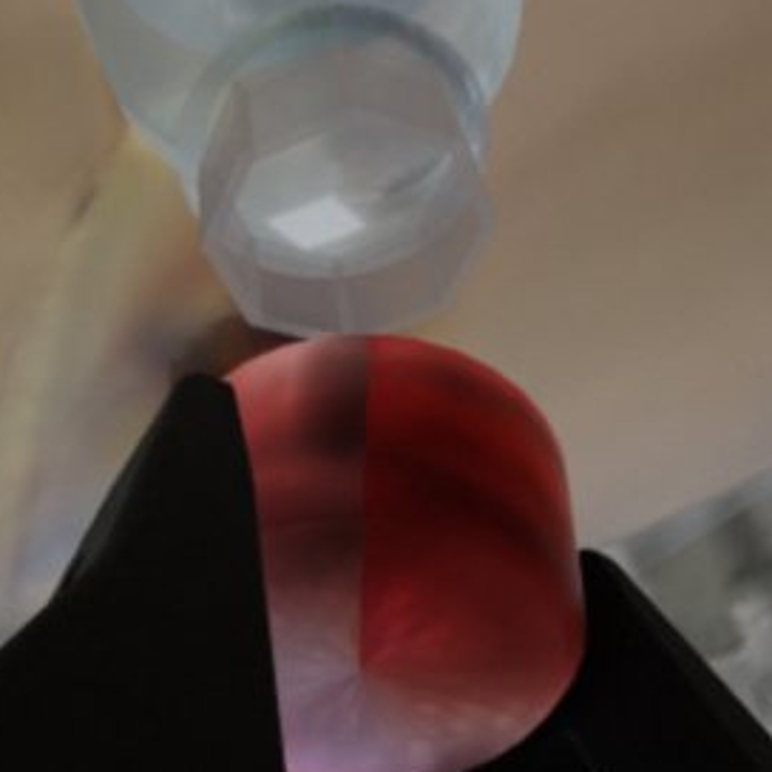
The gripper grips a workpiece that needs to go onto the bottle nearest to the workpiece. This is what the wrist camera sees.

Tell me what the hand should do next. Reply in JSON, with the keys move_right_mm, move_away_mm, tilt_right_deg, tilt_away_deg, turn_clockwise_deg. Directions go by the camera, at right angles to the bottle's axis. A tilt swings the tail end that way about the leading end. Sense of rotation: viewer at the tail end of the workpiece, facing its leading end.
{"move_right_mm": 2.6, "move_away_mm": -5.7, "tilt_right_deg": 7, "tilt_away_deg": 5, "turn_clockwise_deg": 0}
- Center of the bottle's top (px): (349, 235)
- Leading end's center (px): (366, 501)
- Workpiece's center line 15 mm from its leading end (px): (363, 648)
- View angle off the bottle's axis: 36°
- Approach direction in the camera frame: [-0.12, -0.72, 0.68]
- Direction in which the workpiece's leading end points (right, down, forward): [0.02, -0.67, 0.74]
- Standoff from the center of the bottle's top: 27.1 mm
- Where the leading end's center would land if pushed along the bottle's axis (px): (330, 288)
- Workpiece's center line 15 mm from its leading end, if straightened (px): (392, 656)
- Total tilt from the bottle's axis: 9°
